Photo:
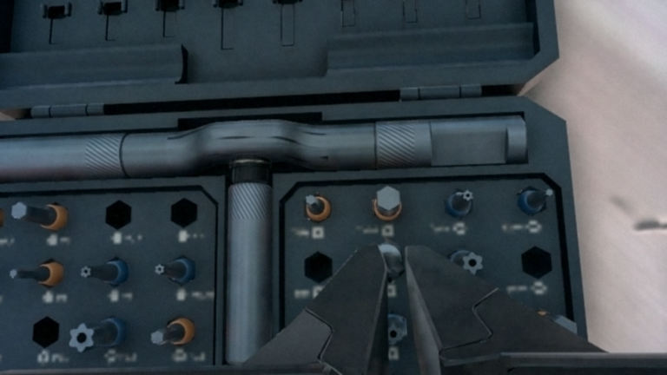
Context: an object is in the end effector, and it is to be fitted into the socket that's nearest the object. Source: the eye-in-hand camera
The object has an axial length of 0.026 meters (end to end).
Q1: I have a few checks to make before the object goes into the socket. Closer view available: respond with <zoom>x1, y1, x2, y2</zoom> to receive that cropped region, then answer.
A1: <zoom>320, 200, 420, 300</zoom>
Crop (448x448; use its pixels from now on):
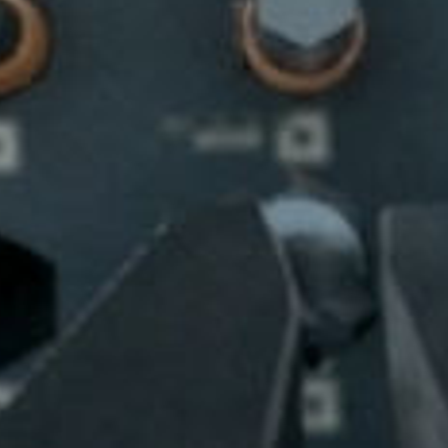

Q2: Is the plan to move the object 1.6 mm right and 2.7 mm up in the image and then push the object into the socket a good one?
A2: No. That move goes the wrong way. Tilt the object's top 3 degrees left and 12 degrees up in the image, pivoting on its leading end. Shift the object 1.6 mm right and 2.7 mm down in the image. Then push it straight in.
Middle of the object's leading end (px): (283, 232)
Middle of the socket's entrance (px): (311, 293)
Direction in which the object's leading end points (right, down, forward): [0.02, -0.04, 1.00]
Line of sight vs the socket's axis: 2 degrees
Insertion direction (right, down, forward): [0.09, 0.17, 0.98]
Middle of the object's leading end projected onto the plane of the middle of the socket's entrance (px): (282, 245)
